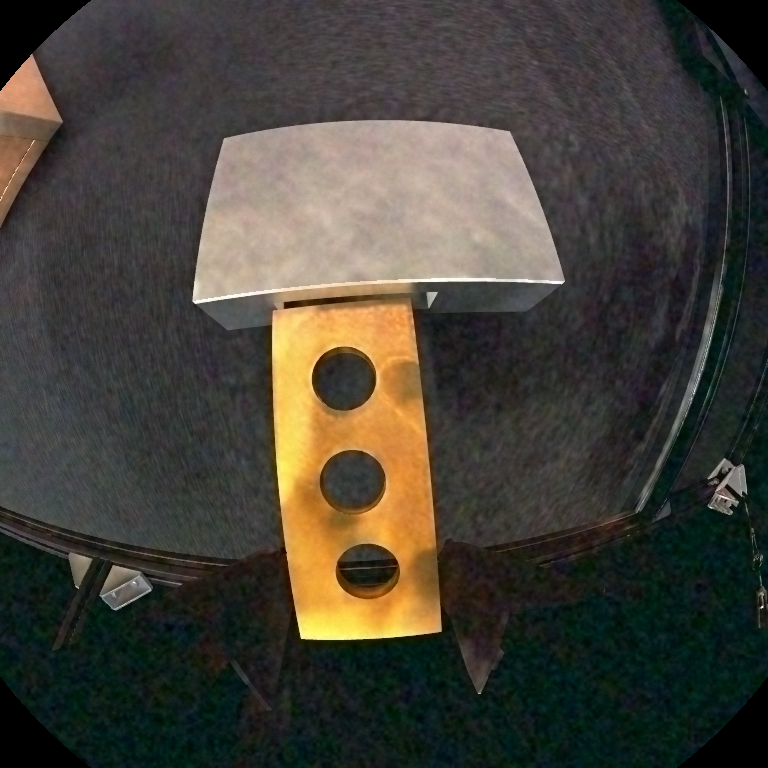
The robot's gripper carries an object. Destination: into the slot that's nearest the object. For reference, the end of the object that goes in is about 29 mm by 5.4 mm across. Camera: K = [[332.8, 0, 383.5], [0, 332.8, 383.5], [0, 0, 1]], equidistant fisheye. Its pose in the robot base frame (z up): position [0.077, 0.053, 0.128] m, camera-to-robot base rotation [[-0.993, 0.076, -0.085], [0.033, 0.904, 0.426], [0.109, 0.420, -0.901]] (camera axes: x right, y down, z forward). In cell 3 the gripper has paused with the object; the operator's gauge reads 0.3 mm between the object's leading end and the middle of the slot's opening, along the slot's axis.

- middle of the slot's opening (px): [356, 304]
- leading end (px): [341, 306]
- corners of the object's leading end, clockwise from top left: [272, 308], [410, 297], [407, 306], [279, 316]
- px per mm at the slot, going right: 4.8
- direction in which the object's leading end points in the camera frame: [-0.08, -0.99, 0.14]
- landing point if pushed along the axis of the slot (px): [341, 305]
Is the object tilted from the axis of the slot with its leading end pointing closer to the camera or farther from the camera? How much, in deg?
0°
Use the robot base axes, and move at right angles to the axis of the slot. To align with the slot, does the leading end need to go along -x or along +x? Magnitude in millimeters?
-x, 3.0 mm
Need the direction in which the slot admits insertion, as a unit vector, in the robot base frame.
[0.00, -0.84, -0.55]
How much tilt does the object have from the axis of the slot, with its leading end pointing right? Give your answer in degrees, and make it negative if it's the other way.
0
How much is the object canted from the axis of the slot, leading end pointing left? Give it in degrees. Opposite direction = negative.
0
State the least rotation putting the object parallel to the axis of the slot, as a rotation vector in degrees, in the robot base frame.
[0, 0, 0]
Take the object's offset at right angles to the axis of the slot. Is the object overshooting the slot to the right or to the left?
left
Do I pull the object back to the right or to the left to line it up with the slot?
right
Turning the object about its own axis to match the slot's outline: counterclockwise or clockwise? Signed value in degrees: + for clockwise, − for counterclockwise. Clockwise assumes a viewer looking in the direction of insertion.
1
